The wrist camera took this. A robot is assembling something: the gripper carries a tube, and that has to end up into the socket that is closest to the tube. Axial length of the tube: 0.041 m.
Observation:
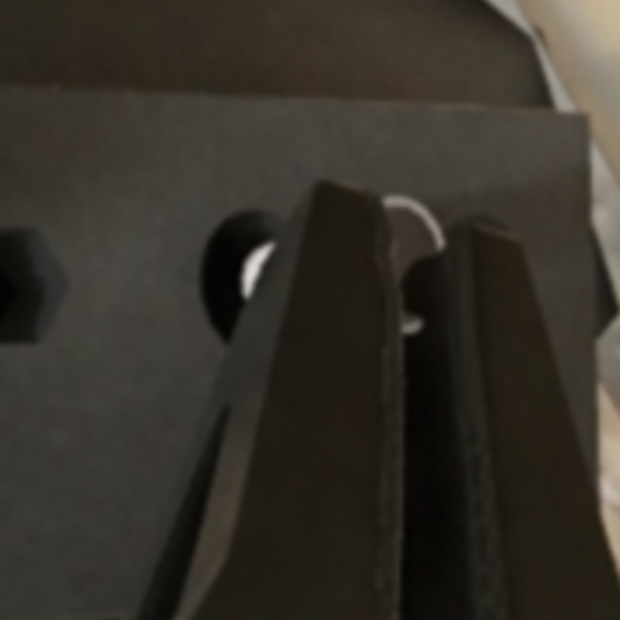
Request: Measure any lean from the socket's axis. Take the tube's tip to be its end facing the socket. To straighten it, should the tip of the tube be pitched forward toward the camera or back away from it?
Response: The tip should be pitched forward toward the camera.

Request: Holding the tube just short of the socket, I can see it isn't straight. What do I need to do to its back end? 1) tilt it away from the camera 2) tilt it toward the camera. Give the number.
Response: 1

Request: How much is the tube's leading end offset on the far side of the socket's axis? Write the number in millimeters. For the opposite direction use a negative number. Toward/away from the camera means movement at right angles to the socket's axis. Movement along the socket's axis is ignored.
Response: 0.4
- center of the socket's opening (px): (258, 284)
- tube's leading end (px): (270, 285)
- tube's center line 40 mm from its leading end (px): (397, 265)
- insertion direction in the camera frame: [-0.53, 0.02, 0.85]
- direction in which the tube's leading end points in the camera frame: [-0.30, 0.00, 0.95]
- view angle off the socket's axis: 26°
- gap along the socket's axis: 1.4 mm
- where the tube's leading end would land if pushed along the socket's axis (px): (263, 285)
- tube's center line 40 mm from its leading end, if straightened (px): (540, 257)
